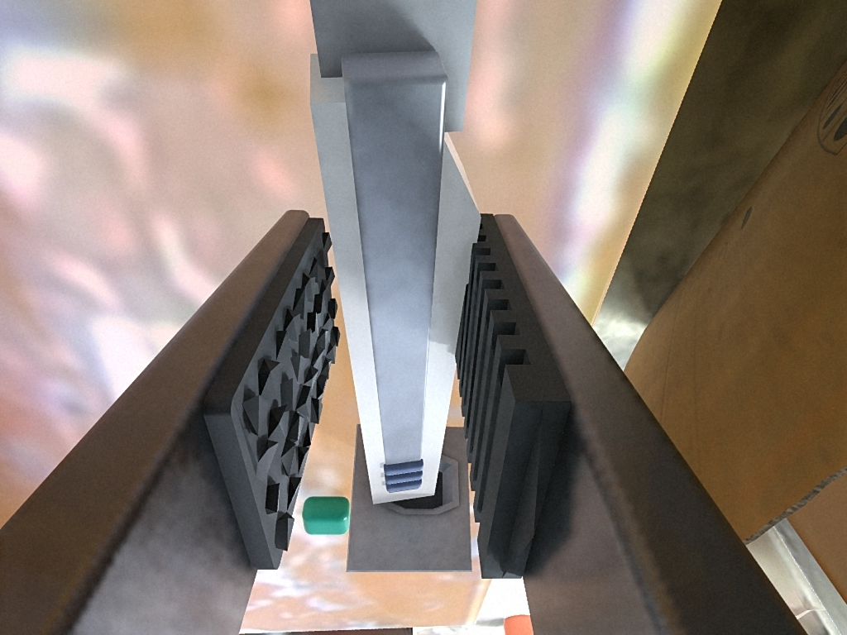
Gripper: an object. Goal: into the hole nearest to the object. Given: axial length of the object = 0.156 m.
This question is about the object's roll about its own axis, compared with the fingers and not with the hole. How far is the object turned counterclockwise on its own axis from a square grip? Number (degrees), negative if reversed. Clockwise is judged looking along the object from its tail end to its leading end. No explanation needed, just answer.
+8

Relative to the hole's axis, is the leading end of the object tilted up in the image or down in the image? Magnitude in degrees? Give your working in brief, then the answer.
Leading end at (402, 483)
50 mm back along its center line: (400, 414)
If it were straight, that would be at (415, 461)
The difference has a component of 47.3 px up in the image
At about 4.61 px/mm, that's 47.3 / 4.61 = 10.3 mm
Its tail end leans asin(10.3 / 50) = 12° that way, so its leading end points down in the image
Answer: Down, 12°

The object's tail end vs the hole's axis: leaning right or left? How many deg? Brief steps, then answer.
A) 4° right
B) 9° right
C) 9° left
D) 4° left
Leading end at (402, 483)
50 mm back along its center line: (400, 414)
If it were straight, that would be at (415, 461)
The difference has a component of 15.3 px left
At about 4.52 px/mm, that's 15.3 / 4.52 = 3.4 mm
Its tail end leans asin(3.4 / 50) = 4° that way, so its leading end points right
Answer: D
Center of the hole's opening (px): (420, 482)
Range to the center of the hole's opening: 15.4 cm
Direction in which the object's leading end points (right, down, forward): [-0.03, 0.61, 0.79]

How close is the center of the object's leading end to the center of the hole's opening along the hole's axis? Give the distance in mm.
Can't tell exactly when looking along the axis: probably 0 to 10 mm. A side view would settle it.
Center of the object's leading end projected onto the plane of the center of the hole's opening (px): (401, 484)
